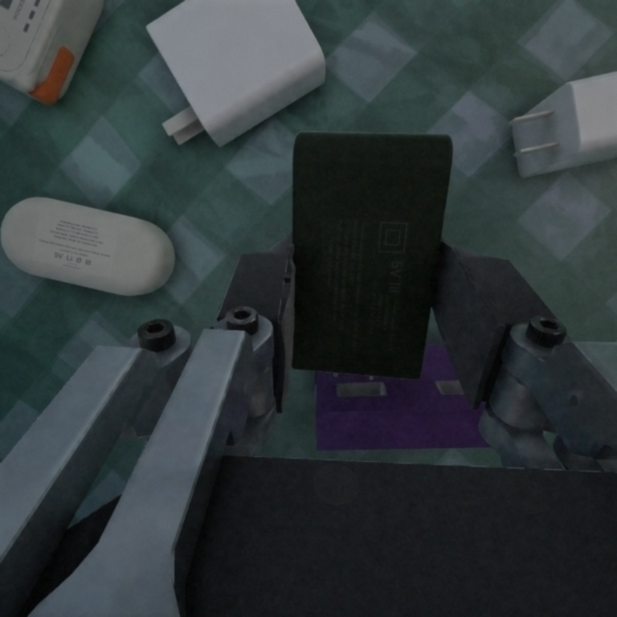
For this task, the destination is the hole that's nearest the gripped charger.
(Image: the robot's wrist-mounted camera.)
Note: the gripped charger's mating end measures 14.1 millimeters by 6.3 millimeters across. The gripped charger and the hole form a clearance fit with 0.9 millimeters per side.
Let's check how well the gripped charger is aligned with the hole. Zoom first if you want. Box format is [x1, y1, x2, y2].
[220, 220, 460, 460]
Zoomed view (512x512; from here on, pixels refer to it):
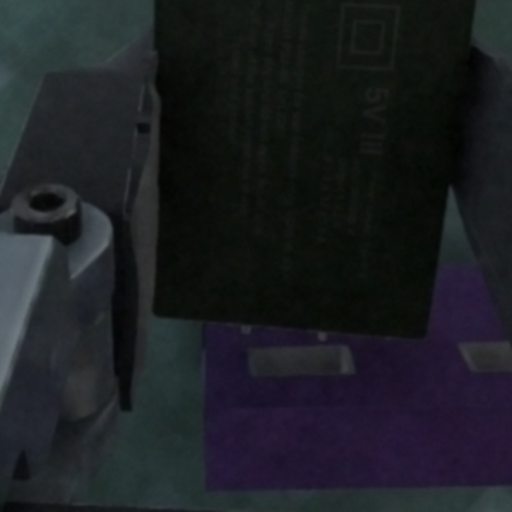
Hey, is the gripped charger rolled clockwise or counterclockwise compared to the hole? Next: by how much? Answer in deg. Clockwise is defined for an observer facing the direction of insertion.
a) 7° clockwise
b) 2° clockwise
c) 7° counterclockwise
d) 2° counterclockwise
a
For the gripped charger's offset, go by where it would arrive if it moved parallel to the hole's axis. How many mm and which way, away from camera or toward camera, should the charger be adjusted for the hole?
2.6 mm away from the camera.
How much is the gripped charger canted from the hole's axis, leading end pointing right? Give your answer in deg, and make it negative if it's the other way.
-3
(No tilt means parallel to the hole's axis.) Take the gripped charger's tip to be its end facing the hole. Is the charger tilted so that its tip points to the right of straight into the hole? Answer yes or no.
no
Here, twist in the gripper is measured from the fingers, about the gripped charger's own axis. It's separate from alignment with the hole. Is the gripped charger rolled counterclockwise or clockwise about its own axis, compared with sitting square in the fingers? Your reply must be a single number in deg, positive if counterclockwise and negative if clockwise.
-5
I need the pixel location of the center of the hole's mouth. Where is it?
[300, 360]
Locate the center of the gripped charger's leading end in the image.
[284, 329]
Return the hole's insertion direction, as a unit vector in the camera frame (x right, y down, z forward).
[0.03, 0.93, 0.37]
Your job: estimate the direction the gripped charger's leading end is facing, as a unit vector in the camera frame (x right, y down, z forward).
[-0.02, 0.93, 0.38]
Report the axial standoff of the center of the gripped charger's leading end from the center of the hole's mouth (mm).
7.8
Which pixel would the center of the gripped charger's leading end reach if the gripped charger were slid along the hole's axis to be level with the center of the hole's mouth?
[283, 368]
